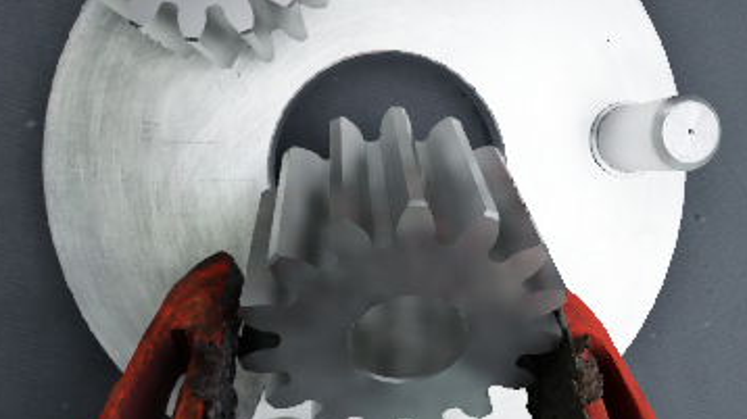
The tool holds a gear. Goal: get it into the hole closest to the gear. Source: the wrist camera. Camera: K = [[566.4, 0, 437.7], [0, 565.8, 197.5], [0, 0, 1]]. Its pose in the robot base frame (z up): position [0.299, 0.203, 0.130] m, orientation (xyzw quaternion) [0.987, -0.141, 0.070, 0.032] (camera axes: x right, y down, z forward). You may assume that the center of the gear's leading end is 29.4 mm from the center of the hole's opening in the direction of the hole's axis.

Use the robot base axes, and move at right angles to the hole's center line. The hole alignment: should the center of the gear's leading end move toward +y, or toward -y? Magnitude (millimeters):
+y, 8.2 mm

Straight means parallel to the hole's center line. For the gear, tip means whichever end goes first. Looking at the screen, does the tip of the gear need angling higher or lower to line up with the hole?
Lower

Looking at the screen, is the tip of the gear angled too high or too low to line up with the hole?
Too high

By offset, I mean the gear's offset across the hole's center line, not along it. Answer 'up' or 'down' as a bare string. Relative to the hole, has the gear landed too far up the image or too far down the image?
down

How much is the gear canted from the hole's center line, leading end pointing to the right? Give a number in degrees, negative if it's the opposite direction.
-1

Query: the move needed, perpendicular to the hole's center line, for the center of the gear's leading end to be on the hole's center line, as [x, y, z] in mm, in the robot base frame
[4.1, 8.2, 0.0]

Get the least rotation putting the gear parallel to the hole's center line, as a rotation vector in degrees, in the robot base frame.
[-30, 7, 0]

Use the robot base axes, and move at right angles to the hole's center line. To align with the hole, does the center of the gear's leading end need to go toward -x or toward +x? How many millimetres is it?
+x, 4.1 mm

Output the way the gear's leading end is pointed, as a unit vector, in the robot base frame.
[0.12, 0.50, -0.86]
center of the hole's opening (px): [390, 170]
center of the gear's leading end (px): [392, 225]
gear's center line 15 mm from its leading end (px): [401, 287]
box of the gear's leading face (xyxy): [259, 105, 517, 317]
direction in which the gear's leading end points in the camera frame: [-0.15, -0.55, 0.82]
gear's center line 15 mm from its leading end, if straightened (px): [399, 235]
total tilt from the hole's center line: 31 degrees
